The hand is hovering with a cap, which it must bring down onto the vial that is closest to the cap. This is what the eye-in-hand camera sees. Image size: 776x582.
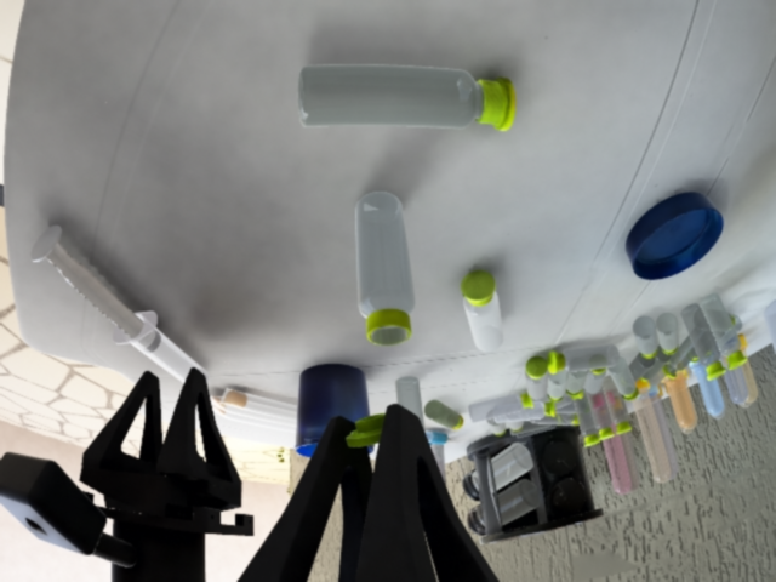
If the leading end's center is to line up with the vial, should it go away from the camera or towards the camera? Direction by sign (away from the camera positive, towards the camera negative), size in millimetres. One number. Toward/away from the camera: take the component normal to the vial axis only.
-3.5
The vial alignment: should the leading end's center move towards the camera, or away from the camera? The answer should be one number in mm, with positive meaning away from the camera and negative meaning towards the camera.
-3.5
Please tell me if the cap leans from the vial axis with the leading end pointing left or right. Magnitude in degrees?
Left, 11.2°
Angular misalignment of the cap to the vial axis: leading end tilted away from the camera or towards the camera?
Towards
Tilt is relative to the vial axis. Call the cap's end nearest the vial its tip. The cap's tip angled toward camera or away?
toward
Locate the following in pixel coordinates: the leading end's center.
[370, 417]
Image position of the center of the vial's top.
[389, 335]
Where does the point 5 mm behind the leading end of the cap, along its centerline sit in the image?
[375, 433]
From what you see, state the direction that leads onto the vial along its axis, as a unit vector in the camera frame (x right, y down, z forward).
[-0.08, -0.82, 0.57]
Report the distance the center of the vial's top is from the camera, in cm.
12.5 cm
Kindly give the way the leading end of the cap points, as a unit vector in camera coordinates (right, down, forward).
[-0.27, -0.95, 0.17]
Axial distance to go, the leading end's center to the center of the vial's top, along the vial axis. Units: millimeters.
25.1 mm
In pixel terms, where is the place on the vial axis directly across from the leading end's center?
[396, 412]
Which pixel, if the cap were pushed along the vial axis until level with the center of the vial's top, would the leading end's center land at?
[366, 342]
